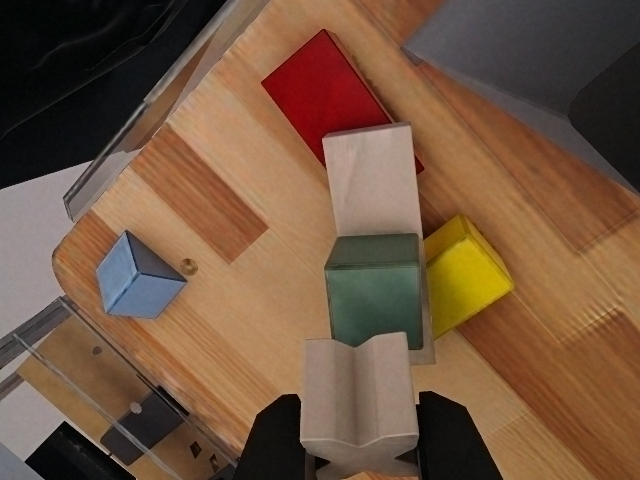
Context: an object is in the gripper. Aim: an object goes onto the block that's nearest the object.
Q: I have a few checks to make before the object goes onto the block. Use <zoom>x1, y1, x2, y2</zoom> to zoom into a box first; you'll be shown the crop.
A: <zoom>210, 160, 530, 480</zoom>
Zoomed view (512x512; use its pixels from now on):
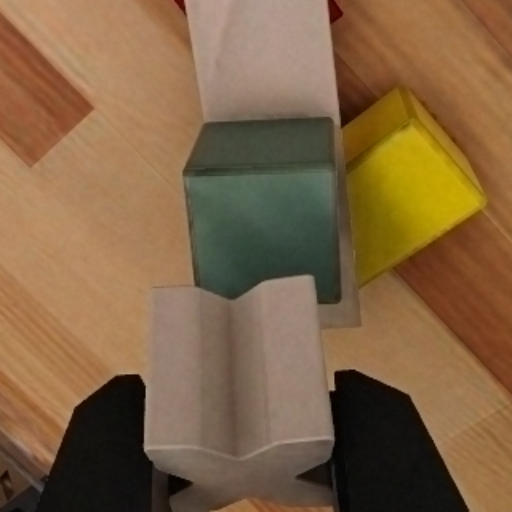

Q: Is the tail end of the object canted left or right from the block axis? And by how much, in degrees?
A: Right, 10 degrees

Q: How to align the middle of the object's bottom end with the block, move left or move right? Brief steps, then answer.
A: Leading end at (237, 322), block at (262, 239)
Gap along the axis ≈ 29.0 mm
Pushed straight on, it lands at (250, 238)
Its miss has a component of 11.7 px left
Scale that way ≈ 5.27 px/mm
Offset = 11.7 / 5.27 = 2.2 mm
Answer: Right

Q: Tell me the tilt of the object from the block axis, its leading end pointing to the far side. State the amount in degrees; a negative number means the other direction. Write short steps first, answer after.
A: If it were straight, the object would be seen about 33° from end-on
It's seen about 60° from end-on
Its tail end leans 60 - 33 = 27° to the far side, so its leading end points to the near side
Answer: -27

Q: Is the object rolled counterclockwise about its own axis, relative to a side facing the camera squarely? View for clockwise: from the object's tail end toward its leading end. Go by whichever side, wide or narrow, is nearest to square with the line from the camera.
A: Yes
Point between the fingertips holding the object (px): (244, 418)
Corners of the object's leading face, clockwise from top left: (147, 285), (313, 272), (317, 355), (172, 364)
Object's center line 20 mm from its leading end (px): (244, 448)
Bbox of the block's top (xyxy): [180, 163, 342, 308]
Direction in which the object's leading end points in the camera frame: [0.01, -0.72, 0.69]
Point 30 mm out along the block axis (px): (251, 326)
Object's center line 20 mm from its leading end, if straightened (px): (224, 403)
